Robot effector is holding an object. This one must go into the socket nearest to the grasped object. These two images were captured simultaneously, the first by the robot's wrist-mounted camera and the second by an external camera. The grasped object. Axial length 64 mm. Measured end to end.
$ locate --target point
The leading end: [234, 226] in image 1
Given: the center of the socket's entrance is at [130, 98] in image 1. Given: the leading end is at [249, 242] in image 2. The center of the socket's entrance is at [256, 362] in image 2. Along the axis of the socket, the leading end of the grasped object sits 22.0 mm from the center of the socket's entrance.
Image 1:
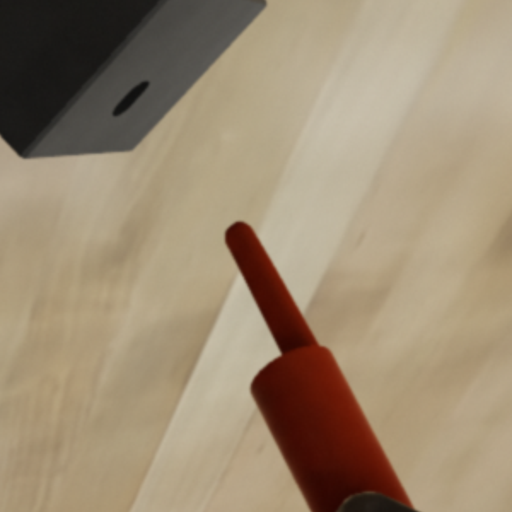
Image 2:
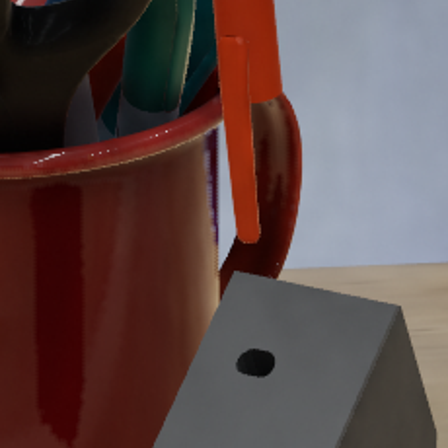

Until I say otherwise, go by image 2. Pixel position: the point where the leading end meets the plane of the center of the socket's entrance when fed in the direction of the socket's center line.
[275, 324]
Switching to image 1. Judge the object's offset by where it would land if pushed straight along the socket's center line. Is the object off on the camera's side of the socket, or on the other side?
the camera's side
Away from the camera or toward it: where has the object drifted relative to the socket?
Toward it
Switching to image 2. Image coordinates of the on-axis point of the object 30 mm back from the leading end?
[233, 61]
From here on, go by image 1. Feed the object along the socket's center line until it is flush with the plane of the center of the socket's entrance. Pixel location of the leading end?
[109, 95]
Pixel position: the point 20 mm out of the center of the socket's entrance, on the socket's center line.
[238, 212]
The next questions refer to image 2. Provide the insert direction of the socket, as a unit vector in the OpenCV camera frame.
[0.14, 0.56, 0.82]
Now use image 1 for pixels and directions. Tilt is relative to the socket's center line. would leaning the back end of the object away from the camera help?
yes
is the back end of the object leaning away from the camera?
no
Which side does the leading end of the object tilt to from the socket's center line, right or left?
right
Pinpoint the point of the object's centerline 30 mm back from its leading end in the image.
[345, 437]
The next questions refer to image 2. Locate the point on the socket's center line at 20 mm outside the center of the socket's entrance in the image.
[231, 288]
